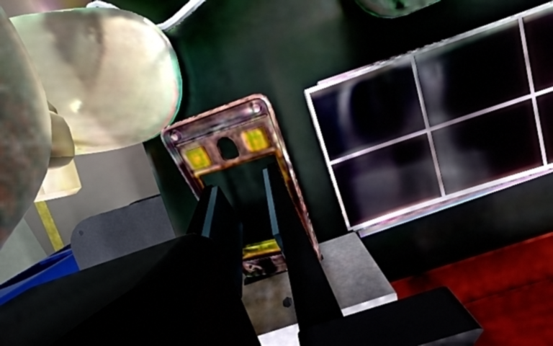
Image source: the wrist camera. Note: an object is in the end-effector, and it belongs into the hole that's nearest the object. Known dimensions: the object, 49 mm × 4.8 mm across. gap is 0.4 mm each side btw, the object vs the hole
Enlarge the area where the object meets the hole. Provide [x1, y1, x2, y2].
[140, 96, 390, 346]
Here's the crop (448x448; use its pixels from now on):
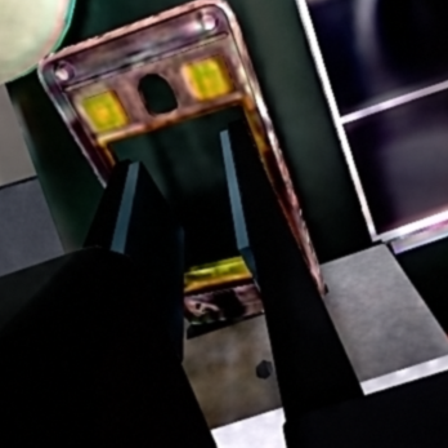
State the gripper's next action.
Roll the object 9° counterclockwise, as seen from its tail end. Then guide it straight in.
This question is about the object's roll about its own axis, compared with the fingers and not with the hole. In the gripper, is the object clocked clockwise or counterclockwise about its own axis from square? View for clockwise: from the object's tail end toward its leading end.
clockwise
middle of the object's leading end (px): (255, 308)
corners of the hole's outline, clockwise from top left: (187, 325), (324, 279), (329, 292), (186, 340)
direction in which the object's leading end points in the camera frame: [0.32, 0.86, 0.41]
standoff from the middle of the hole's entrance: 0.5 mm
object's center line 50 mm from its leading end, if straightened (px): (198, 188)
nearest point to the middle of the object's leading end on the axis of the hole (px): (255, 308)
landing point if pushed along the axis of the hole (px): (256, 309)
